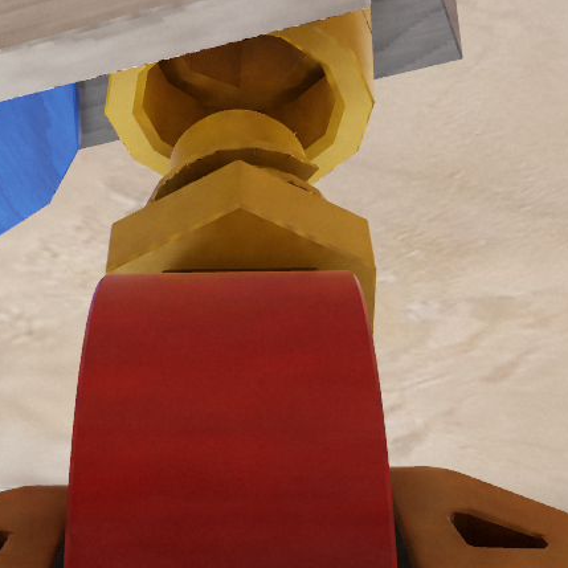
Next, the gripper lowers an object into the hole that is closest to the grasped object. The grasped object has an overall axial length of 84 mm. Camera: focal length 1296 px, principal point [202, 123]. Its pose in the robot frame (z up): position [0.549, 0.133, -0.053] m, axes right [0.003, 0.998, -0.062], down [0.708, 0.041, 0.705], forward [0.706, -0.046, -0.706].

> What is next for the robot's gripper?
Tilt the object's rear end 2 deg to the left and 14 deg further from the camera, pivoting on its leading end. Shift the object 3.8 mm nearer to the camera. Then guide it straight in.

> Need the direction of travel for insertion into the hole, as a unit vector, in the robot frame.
[0.00, 0.00, -1.00]

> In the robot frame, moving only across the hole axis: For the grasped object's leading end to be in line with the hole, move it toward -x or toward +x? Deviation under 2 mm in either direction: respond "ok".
-x
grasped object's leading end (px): [237, 160]
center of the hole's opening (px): [237, 109]
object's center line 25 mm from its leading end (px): [240, 302]
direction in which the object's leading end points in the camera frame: [0.01, -0.51, 0.86]
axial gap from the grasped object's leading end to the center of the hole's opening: 4.2 mm
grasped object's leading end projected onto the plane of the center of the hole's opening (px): [239, 133]
